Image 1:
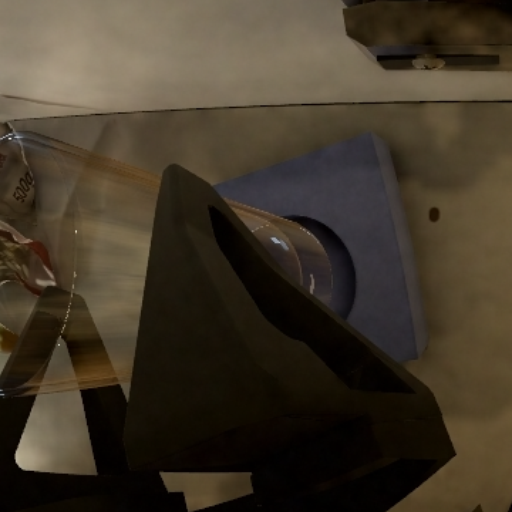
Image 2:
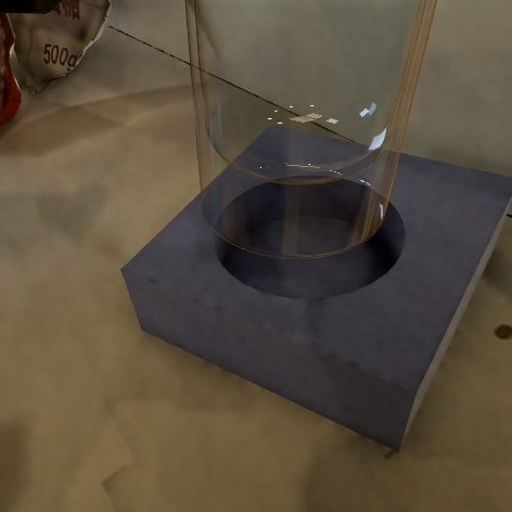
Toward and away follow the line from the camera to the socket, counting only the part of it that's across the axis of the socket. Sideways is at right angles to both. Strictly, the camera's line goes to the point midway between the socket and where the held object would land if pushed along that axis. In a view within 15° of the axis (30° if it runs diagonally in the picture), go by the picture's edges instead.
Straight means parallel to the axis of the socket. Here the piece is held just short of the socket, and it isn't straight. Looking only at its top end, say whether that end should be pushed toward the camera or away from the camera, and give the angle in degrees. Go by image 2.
Toward the camera, 6°

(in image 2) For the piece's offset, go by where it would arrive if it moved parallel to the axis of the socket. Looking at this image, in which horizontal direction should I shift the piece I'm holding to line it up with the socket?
To the right.

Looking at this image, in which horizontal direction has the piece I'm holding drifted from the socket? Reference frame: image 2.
To the left.

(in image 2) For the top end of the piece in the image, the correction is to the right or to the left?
left

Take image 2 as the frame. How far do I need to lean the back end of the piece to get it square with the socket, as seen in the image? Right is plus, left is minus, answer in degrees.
-4°

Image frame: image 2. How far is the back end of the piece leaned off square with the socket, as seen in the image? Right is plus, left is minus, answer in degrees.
4°

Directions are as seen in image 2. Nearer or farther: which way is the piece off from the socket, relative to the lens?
Farther
